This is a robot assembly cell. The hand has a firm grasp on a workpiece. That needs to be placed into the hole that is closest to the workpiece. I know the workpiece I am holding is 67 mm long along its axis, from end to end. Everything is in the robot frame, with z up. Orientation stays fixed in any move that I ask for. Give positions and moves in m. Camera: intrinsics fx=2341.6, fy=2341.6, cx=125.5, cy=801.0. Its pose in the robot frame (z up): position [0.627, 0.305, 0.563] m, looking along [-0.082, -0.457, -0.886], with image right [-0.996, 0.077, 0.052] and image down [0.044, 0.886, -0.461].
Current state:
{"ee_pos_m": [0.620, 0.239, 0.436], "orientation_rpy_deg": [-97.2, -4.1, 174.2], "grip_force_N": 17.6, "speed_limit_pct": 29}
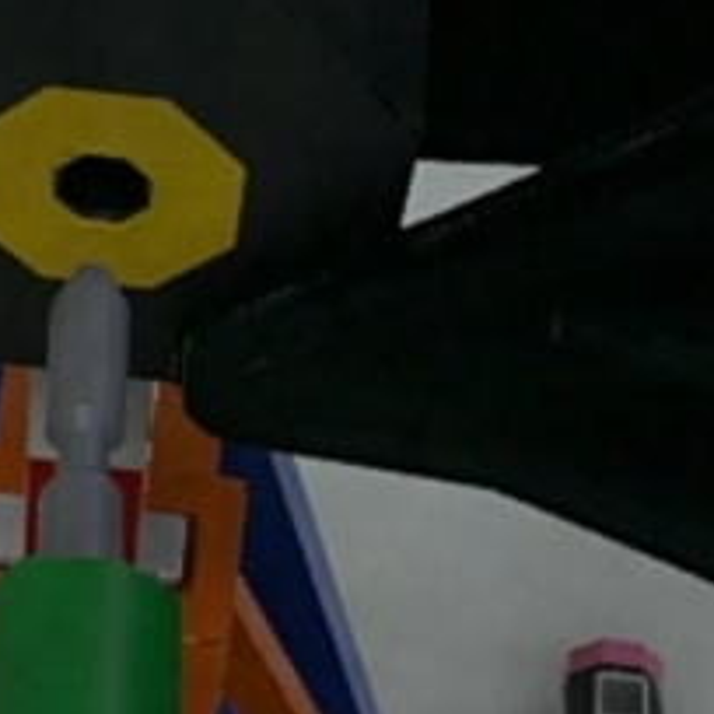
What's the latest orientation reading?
[-97.2, -4.1, 174.2]
